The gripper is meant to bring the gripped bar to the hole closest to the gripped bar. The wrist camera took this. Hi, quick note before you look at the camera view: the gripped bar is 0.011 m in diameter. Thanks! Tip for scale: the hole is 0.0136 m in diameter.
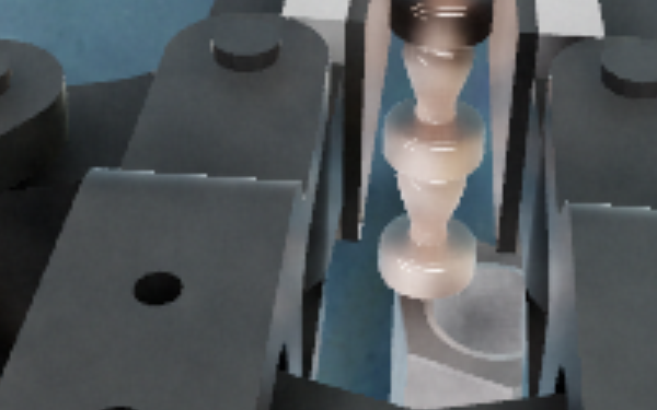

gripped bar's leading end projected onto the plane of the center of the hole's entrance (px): (425, 278)
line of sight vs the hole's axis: 47°
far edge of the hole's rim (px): (494, 268)
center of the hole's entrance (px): (493, 309)
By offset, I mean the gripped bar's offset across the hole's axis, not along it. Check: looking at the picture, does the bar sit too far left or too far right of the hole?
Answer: Too far left
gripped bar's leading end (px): (426, 271)
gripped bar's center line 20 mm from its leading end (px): (434, 124)
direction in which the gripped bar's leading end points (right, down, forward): [-0.02, 0.89, 0.45]
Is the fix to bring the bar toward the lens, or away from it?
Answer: Toward the lens, 4.0 mm.
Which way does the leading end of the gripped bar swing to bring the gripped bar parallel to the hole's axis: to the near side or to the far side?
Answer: far side
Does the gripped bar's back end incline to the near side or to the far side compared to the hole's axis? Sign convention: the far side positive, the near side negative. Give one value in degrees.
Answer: 3
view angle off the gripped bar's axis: 51°
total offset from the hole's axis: 8.8 mm
